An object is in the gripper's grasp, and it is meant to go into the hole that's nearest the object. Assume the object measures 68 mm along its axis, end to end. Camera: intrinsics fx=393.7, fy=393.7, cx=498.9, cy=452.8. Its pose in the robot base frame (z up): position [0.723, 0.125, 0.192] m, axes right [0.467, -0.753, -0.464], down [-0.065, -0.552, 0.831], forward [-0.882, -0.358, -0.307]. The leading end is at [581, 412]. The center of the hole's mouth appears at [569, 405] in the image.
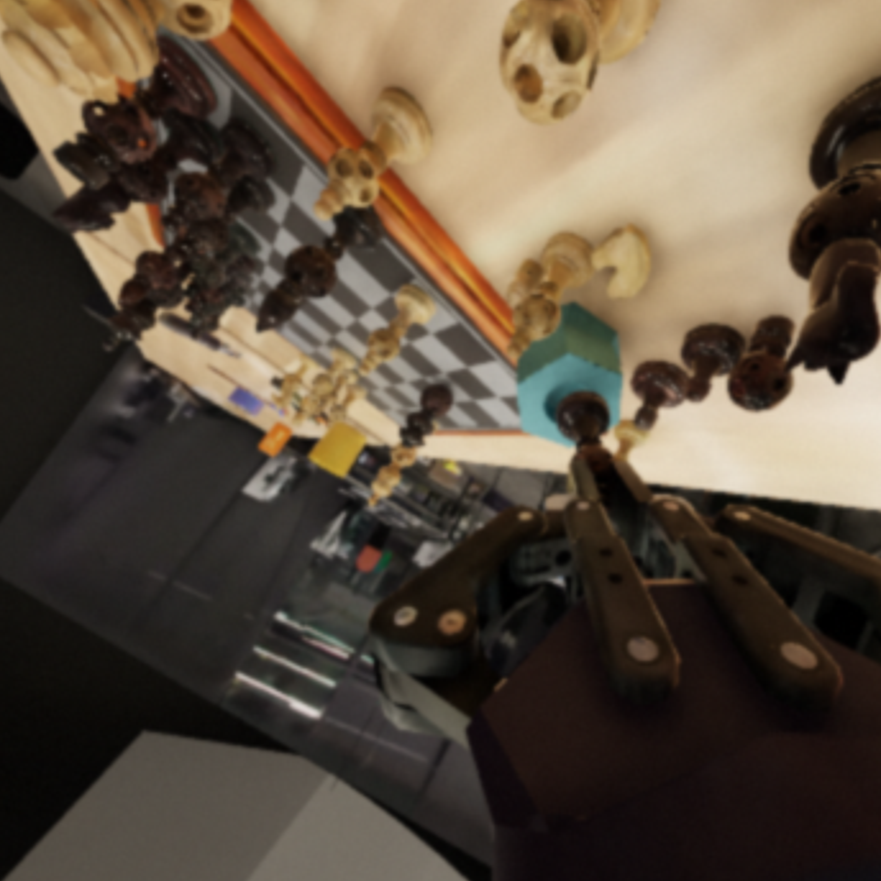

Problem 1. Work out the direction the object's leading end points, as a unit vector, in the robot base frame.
[-0.61, 0.05, -0.79]
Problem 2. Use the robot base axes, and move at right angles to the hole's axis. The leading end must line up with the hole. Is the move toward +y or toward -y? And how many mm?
-y, 1 mm
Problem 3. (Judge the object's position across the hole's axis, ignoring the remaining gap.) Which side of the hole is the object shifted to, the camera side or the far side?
The camera side, 5 mm.
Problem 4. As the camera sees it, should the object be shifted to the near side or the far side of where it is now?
the far side
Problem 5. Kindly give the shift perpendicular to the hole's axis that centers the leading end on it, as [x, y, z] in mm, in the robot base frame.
[-6.1, -0.6, 4.4]
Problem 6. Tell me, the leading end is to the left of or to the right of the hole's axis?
right
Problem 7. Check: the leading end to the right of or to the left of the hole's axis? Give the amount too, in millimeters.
right, 6 mm
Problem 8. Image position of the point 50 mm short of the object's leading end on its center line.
[595, 479]
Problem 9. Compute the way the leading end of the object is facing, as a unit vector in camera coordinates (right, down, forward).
[0.04, -0.65, 0.76]
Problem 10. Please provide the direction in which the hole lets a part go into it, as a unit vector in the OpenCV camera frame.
[0.05, -0.67, 0.74]
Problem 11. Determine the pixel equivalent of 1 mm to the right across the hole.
1.8
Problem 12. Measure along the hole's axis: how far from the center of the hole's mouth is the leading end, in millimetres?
15 mm
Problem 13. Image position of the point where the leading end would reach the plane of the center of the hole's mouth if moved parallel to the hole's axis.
[578, 396]
